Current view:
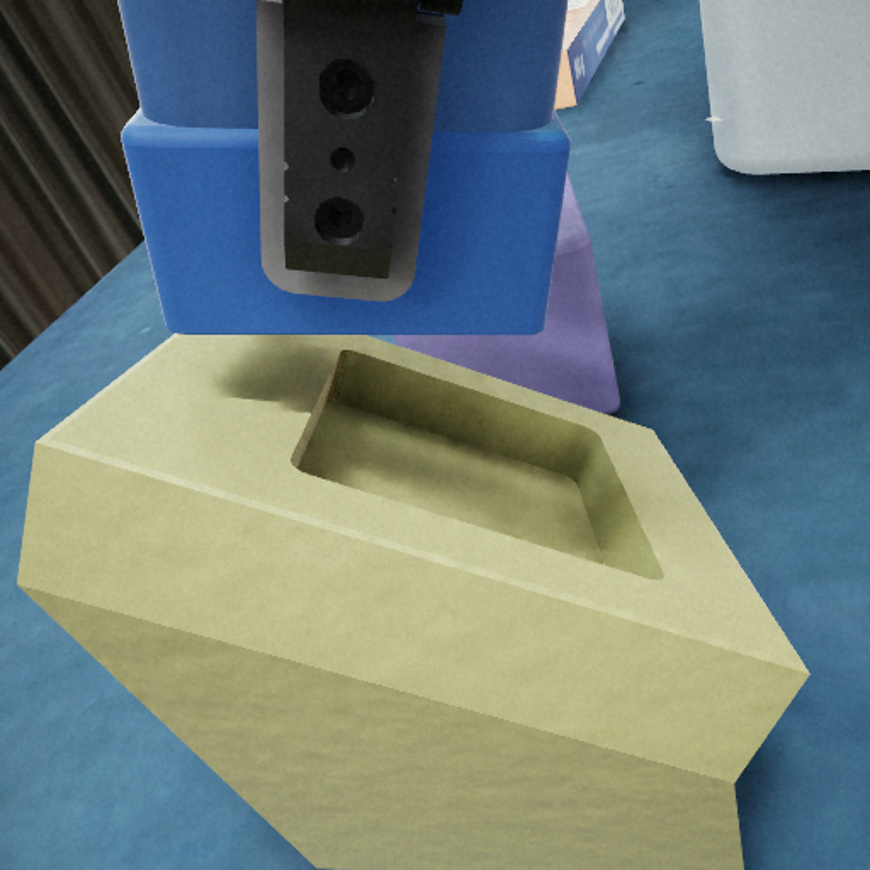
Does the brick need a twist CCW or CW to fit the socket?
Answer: It needs a 7° twist CW.

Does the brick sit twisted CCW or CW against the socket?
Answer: It sits twisted 7° CCW.

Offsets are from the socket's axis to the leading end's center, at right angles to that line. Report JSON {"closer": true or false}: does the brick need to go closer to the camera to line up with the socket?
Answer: {"closer": true}

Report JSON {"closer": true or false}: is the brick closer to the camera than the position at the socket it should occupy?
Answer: {"closer": false}

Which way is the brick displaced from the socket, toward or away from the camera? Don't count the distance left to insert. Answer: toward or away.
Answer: away

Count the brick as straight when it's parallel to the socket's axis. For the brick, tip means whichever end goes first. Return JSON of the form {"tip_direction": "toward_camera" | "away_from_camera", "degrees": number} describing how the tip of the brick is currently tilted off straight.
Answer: {"tip_direction": "away_from_camera", "degrees": 18}

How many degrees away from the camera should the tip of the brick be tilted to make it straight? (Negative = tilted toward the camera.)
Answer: -18°

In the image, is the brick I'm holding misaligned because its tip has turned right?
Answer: Yes

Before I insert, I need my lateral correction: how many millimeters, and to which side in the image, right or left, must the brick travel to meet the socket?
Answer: 34.2 mm, right
